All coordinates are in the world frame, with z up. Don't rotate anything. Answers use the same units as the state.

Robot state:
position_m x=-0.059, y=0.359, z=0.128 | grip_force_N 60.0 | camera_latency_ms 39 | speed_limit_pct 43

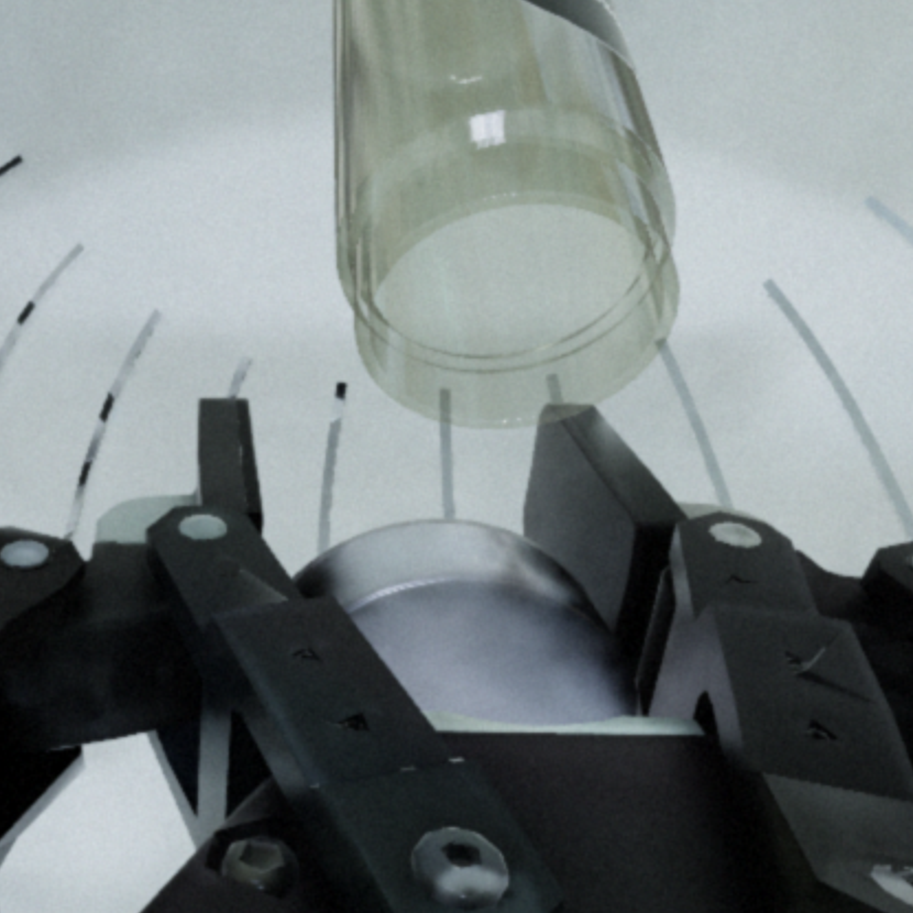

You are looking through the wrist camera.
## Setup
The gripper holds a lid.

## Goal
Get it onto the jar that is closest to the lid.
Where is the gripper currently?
x=-0.059, y=0.359, z=0.128
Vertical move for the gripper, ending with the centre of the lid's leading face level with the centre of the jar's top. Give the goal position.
x=-0.059, y=0.359, z=0.094
